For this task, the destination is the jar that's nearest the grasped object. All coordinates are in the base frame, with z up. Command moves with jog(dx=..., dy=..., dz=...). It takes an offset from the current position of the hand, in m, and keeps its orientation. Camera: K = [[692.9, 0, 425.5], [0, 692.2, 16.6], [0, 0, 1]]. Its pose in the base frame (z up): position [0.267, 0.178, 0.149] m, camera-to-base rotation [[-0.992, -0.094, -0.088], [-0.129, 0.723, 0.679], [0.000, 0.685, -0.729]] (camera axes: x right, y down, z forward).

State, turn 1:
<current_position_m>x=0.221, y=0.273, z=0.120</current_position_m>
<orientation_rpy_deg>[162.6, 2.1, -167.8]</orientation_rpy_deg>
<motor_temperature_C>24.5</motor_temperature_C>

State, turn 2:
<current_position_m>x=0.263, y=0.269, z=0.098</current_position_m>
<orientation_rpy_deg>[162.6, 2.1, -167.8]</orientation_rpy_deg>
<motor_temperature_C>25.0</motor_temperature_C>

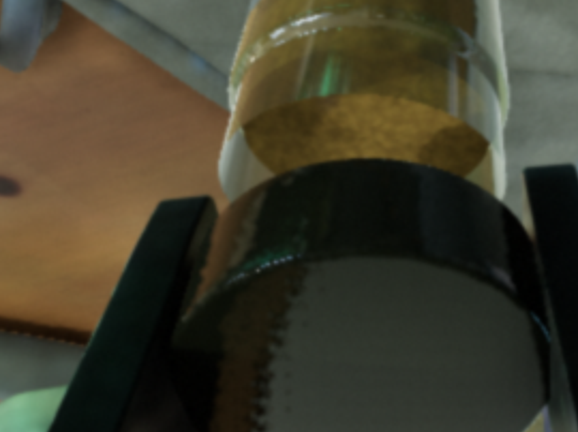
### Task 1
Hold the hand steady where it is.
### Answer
jog(dx=0.000, dy=0.000, dz=0.000)
